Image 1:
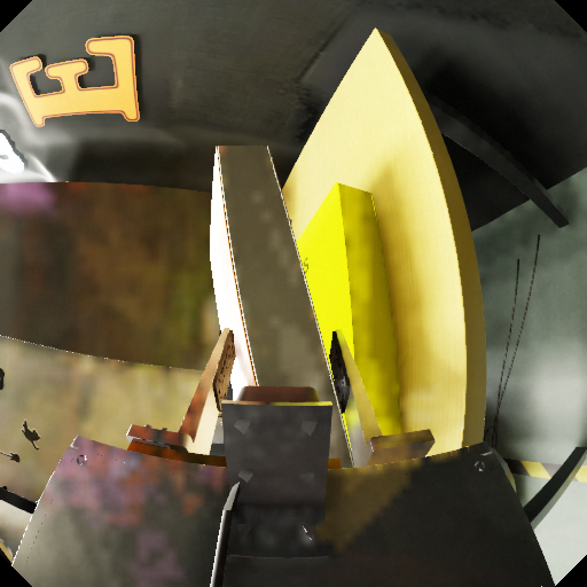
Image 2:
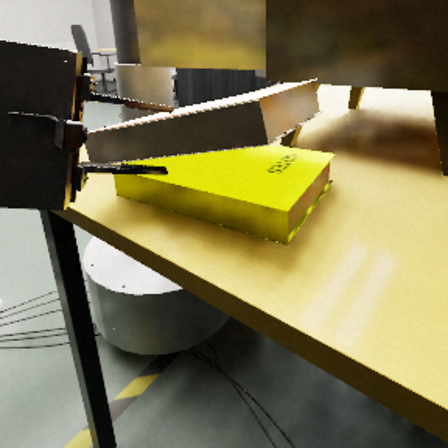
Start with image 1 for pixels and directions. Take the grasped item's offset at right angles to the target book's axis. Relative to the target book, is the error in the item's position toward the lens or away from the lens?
Toward the lens
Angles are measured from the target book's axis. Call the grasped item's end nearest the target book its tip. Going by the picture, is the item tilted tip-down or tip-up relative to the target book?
tip-up
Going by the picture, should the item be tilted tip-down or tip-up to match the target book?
tip-down
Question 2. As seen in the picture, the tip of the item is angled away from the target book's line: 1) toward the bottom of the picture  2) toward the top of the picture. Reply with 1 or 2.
2
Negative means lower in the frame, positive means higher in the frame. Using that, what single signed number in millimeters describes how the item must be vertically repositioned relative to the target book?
-3 mm
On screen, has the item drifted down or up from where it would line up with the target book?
Up
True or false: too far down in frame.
False
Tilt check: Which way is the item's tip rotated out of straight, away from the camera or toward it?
The tip is rotated 2° away from the camera.
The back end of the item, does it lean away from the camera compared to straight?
No
